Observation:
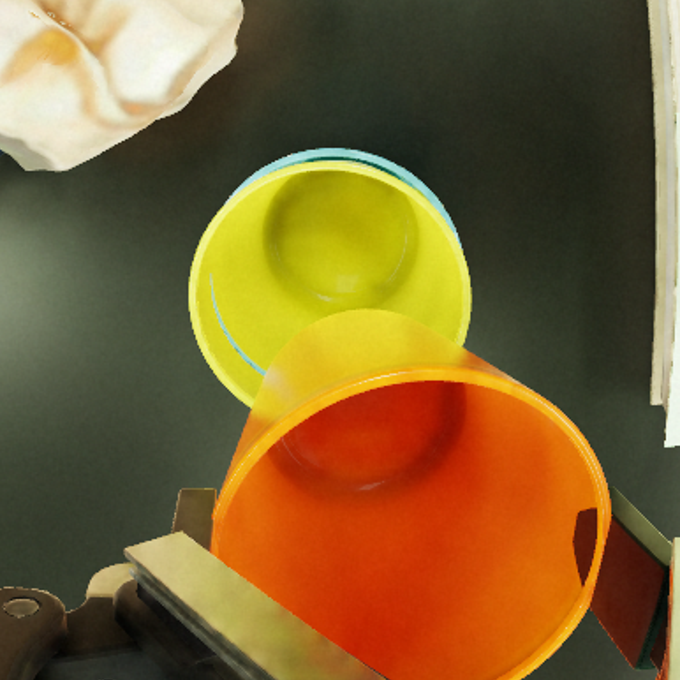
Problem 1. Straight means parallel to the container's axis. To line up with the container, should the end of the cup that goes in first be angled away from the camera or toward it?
toward
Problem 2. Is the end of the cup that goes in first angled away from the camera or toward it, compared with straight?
away
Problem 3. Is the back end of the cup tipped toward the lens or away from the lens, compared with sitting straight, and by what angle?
Toward the lens, 4°
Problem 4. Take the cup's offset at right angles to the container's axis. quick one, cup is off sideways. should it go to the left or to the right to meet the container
to the left
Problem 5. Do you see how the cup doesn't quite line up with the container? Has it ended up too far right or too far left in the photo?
It's ended up too far right.
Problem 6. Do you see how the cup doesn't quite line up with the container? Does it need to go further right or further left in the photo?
It needs to go further left.
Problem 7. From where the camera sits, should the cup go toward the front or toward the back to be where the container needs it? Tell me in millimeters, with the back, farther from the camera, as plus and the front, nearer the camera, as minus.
-26 mm
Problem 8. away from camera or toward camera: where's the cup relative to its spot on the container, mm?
away from camera, 26 mm
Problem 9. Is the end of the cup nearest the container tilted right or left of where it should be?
left
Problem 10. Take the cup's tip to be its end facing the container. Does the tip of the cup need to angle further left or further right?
Further right
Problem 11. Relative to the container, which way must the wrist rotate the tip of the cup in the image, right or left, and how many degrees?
Right, 8 degrees
